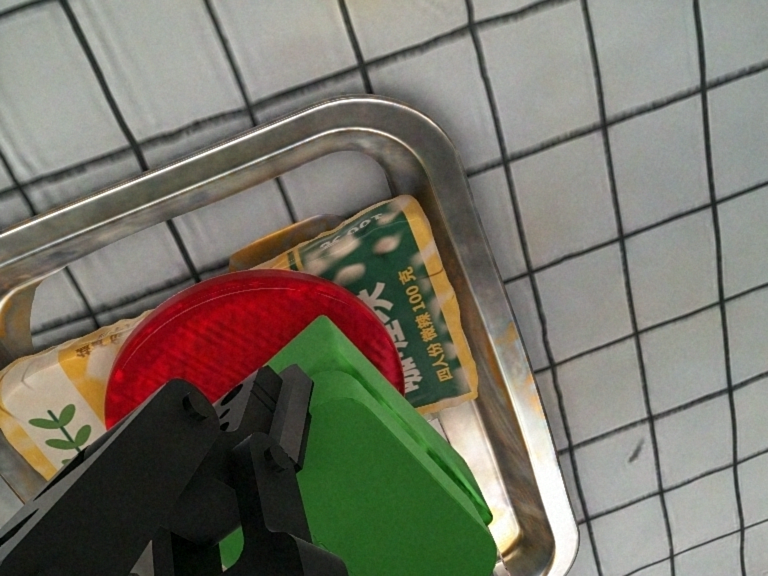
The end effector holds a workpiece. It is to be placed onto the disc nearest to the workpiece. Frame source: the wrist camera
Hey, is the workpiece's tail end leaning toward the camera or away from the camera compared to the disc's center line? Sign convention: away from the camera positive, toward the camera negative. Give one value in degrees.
-15
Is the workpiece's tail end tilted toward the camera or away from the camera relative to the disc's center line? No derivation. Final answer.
toward
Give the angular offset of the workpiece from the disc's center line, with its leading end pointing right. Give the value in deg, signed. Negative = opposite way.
1
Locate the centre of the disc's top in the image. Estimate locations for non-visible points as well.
(259, 415)
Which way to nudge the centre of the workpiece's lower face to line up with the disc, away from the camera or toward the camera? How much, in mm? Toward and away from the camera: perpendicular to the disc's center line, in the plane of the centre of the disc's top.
away, 6.1 mm
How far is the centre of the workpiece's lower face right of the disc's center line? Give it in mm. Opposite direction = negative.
14.6
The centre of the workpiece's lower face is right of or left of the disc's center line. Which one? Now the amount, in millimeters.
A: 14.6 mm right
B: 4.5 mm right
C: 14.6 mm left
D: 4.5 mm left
A
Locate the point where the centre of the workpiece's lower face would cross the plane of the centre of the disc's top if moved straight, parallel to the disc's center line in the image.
(301, 392)
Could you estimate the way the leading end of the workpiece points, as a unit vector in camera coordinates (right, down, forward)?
[-0.17, -0.21, 0.96]
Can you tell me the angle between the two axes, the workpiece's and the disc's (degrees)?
15 degrees
